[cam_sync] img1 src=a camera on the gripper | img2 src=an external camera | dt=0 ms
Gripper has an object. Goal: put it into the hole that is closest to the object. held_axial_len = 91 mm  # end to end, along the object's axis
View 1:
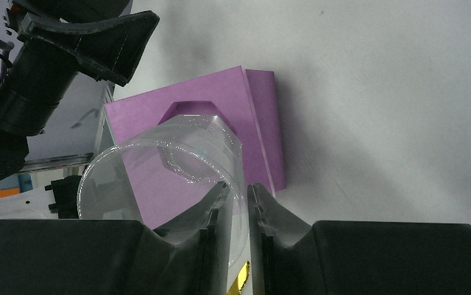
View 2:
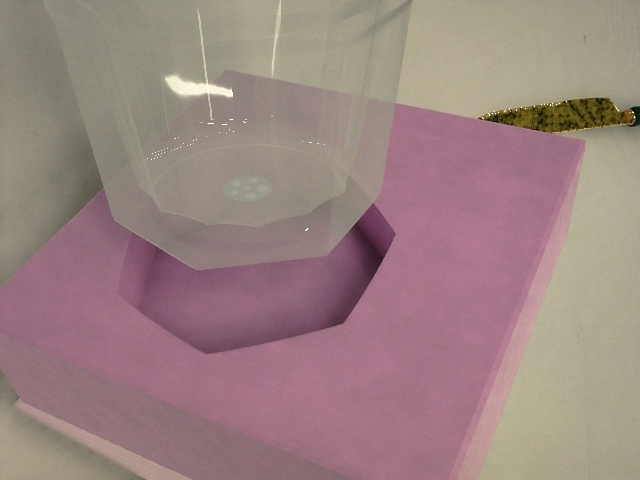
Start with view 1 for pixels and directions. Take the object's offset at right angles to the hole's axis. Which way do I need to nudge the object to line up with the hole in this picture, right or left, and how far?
Left, 7 mm
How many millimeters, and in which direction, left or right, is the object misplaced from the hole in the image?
7 mm, right
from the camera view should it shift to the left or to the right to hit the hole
to the left
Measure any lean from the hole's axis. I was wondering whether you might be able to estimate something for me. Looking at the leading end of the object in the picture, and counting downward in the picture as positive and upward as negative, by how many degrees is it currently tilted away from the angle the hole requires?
-10°
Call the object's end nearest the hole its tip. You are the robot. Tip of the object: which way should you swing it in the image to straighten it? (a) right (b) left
a
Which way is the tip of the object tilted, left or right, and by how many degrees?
Left, 2 degrees
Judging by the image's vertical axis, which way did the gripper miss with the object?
Down
